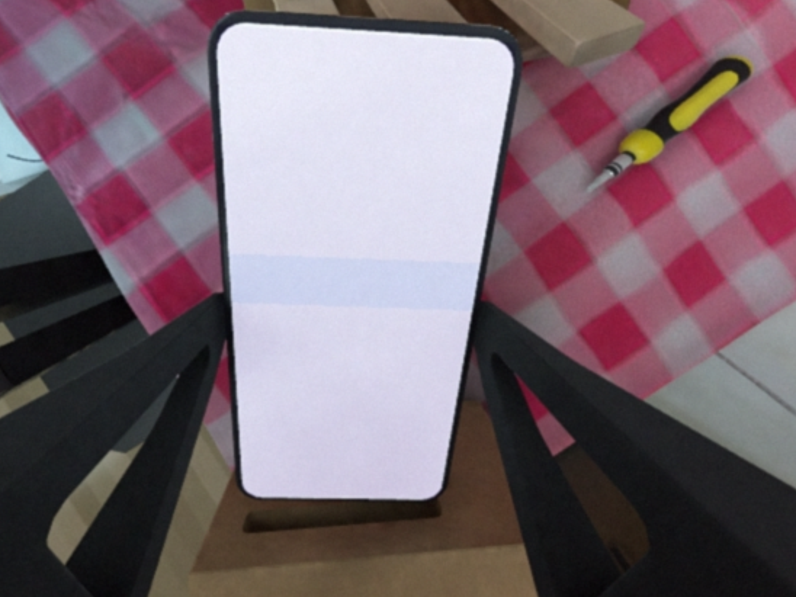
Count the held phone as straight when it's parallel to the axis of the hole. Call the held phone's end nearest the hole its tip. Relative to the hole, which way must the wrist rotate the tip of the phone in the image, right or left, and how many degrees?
Right, 5 degrees
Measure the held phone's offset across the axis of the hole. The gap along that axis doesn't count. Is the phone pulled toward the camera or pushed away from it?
pulled
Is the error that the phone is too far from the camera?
No
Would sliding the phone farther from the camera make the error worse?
No
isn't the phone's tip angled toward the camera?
no
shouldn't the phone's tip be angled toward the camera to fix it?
yes
